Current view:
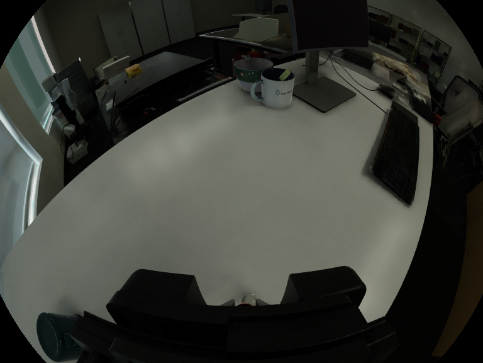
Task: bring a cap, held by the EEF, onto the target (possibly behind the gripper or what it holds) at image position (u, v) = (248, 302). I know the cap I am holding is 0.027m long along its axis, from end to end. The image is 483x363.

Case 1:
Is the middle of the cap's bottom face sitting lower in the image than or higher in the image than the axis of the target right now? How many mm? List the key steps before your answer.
Leading end at (245, 309), target at (248, 302)
Gap along the axis ≈ 22.9 mm
Pushed straight on, it lands at (246, 307)
Its miss has a component of 4.6 px down in the image
Scale that way ≈ 0.94 px/mm
Offset = 4.6 / 0.94 = 4.9 mm
Answer: lower, 4.9 mm

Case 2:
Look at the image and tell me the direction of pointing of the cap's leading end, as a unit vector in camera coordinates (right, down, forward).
[0.08, 0.46, 0.88]

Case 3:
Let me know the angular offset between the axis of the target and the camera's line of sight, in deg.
4°

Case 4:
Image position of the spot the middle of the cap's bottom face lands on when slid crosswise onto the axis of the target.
(248, 304)

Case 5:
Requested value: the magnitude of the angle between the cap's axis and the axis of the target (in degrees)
7°
